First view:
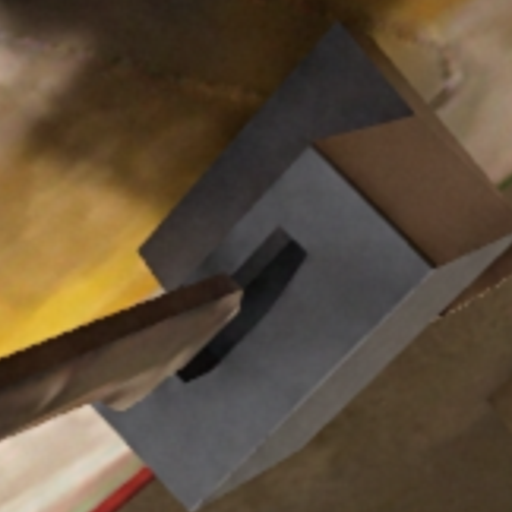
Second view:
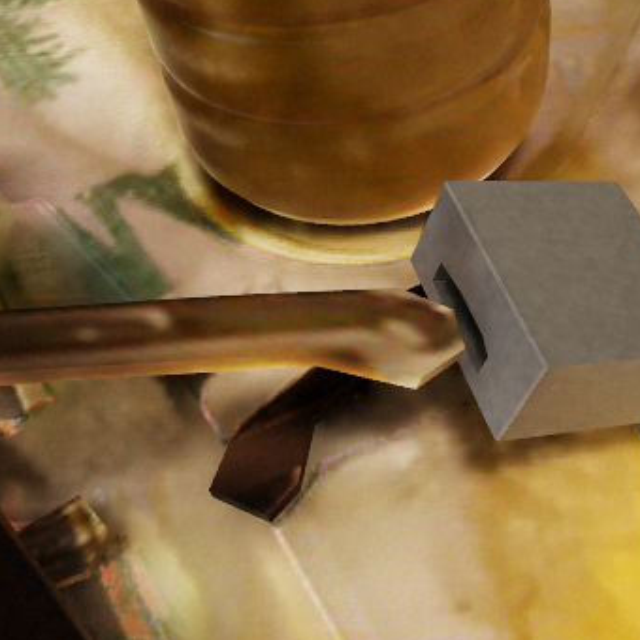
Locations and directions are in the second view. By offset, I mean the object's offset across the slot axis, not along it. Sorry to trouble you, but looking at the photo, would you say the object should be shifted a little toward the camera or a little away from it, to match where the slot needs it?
away
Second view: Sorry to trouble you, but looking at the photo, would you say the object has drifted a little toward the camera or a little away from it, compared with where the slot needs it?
toward
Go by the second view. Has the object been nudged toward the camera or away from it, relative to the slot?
Toward it
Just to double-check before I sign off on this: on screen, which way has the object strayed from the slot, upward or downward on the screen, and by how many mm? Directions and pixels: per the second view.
Downward, 2.5 mm
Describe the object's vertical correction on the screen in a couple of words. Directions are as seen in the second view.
Move it up
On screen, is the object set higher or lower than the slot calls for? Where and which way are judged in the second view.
lower
